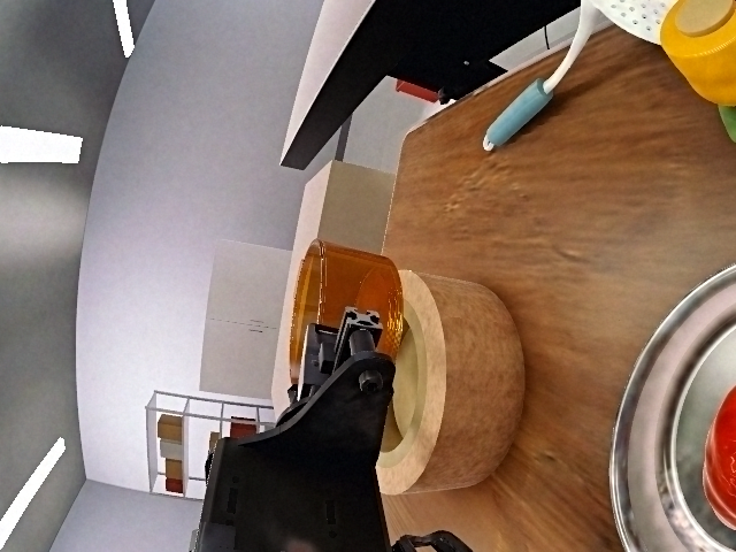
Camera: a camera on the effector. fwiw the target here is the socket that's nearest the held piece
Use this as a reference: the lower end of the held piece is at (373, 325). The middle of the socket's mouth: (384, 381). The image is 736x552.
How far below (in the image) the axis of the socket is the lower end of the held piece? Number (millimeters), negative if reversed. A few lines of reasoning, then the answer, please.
Leading end at (373, 325), socket at (384, 381)
Gap along the axis ≈ 12.0 mm
Pushed straight in, it lands at (393, 328)
Its miss has a component of 54.3 px toward the top of the picture
Scale that way ≈ 1.73 px/mm
Offset = 54.3 / 1.73 = 31.4 mm
So: -31.4
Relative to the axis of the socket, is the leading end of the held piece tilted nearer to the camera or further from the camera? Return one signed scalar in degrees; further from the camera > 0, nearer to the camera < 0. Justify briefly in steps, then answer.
If it were straight, the held piece would be seen about 69° from end-on
It's seen about 70° from end-on
Its tail end leans 70 - 69 = 1° further from the camera, so its leading end points nearer to the camera
So: -1
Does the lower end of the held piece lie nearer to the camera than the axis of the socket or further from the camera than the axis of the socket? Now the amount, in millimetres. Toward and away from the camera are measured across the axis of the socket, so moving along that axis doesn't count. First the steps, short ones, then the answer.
Leading end at (373, 325), socket at (384, 381)
Gap along the axis ≈ 12.0 mm
Pushed straight in, it lands at (393, 328)
Its miss has a component of 4.3 px nearer to the camera
Scale that way ≈ 0.69 px/mm
Offset = 4.3 / 0.69 = 6.2 mm
So: 6.2 mm nearer
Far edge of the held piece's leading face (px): (352, 327)
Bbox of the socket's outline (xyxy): [360, 311, 418, 452]
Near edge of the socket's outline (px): (417, 390)
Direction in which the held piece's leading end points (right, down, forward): [0.94, 0.16, 0.31]
